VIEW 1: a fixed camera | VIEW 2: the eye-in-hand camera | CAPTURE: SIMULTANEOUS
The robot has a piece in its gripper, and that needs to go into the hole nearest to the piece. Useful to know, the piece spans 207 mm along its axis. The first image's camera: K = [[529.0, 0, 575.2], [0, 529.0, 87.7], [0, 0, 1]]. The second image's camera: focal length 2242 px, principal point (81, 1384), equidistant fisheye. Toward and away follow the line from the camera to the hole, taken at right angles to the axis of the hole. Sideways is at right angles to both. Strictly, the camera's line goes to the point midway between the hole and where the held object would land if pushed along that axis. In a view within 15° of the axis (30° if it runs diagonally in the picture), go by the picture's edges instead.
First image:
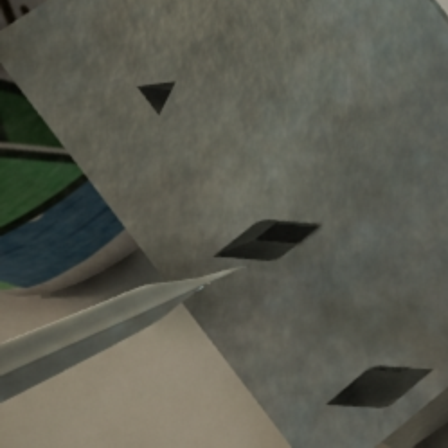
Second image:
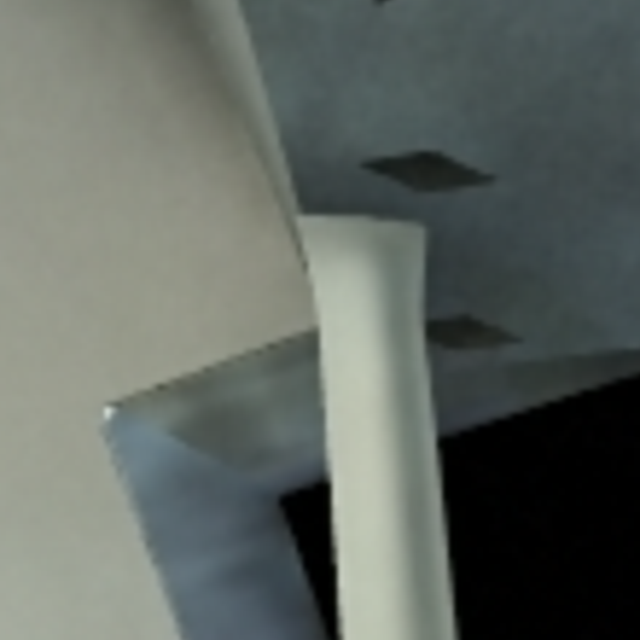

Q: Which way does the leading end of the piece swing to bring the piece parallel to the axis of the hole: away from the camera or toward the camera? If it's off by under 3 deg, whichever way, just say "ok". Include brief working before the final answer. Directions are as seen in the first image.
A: Leading end at (194, 282)
10 mm back along its center line: (134, 309)
If it were straight, that would be at (135, 309)
The difference has a component of 1.2 px away from the camera
At about 10.27 px/mm, that's 1.2 / 10.27 = 0.1 mm
Its back end leans asin(0.1 / 10) = 1° that way, so its leading end points toward the camera
Answer: ok
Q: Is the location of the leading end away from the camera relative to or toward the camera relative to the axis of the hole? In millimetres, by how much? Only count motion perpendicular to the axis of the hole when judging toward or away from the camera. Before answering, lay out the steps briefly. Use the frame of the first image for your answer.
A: The first image: leading end at (194, 282), hole at (268, 240)
The second image: leading end at (361, 218), hole at (428, 171)
Let g be the gap along the axis, d the offset away from the first image's camera, and s the offset downward in the first image
s ≈ 1.2 mm
In the first image it looks 8.9 mm out along the axis: 0.45 g + 0.89 d - 0.01 s = 8.9
In the second image it looks 3.9 mm out along the axis: 0.7 g - 0.15 d + 0.7 s = 3.9
Solving: g = 5.9 mm, d = 7.0 mm
Answer: Away, 7.0 mm
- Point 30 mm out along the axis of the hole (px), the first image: (88, 315)
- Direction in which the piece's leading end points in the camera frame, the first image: [-0.07, 0.08, 0.99]
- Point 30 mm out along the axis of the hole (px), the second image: (460, 394)
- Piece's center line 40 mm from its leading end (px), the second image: (392, 535)
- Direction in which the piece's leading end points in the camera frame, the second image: [0.00, -0.96, 0.27]
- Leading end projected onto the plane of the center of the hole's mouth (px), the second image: (356, 178)
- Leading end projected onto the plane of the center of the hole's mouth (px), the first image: (221, 270)
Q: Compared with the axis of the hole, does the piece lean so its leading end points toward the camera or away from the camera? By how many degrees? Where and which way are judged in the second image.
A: 0 deg
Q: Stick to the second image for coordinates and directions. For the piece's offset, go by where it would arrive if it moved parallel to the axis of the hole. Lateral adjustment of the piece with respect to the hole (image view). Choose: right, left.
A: Right
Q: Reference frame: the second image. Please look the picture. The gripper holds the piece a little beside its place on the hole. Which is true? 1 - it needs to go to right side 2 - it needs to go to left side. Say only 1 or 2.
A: 1
